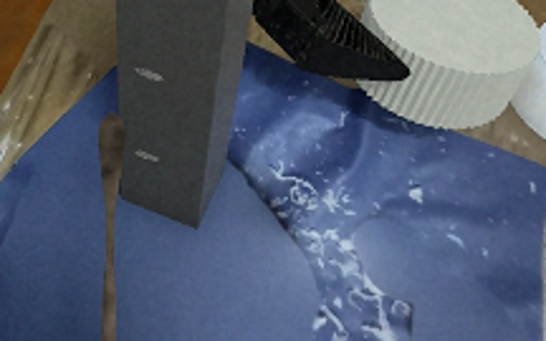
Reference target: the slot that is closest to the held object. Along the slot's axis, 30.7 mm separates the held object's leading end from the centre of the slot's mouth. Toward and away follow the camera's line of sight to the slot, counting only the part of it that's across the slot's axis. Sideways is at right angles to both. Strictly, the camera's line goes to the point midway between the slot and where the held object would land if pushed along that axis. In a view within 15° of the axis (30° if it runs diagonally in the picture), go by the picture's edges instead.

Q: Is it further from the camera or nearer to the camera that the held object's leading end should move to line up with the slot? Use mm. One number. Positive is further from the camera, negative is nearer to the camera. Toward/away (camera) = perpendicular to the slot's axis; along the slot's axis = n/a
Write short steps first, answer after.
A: Leading end at (111, 112), slot at (148, 74)
Gap along the axis ≈ 30.7 mm
Pushed straight in, it lands at (147, 60)
Its miss has a component of 10.6 px nearer to the camera
Scale that way ≈ 1.66 px/mm
Offset = 10.6 / 1.66 = 6.4 mm
=> 6.4
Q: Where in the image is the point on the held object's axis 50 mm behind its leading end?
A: (110, 235)
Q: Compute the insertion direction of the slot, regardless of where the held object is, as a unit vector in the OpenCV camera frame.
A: [0.42, -0.65, 0.64]
